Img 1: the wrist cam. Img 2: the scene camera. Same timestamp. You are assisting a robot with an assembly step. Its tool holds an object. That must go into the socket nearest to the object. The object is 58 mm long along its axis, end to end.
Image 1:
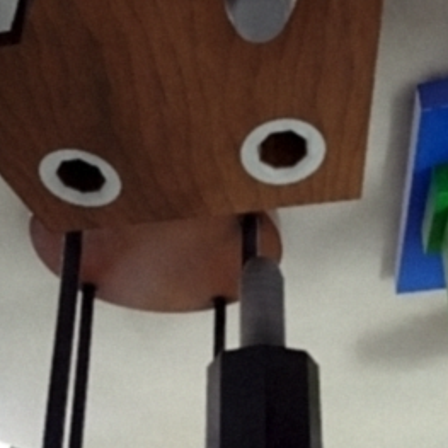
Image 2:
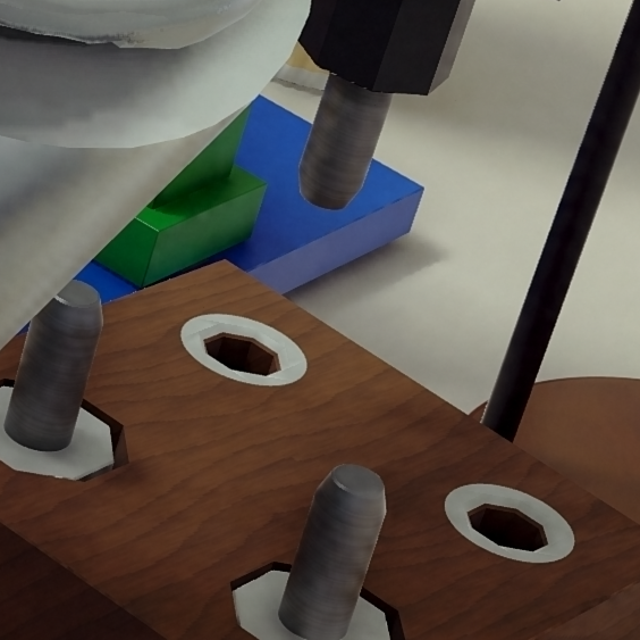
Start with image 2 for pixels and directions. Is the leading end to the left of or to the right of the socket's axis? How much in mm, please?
Right, 4.3 mm

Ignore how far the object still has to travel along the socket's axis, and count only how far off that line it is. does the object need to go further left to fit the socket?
yes

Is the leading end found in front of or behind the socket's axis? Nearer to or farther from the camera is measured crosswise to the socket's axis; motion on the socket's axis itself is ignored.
In front

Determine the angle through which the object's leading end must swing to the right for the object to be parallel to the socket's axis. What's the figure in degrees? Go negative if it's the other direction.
1
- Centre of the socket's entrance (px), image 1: [282, 154]
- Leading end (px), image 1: [261, 264]
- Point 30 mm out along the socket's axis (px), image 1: [286, 263]
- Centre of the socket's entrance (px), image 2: [244, 349]
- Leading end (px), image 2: [322, 198]
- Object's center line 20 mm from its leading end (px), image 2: [362, 81]
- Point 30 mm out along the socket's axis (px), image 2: [298, 181]
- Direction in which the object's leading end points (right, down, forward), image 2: [-0.28, 0.84, 0.46]
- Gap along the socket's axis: 30.2 mm
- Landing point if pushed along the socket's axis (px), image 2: [267, 368]
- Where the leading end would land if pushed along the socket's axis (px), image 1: [259, 154]

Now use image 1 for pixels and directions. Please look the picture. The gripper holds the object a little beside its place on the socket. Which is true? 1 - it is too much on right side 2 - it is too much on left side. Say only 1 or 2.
2
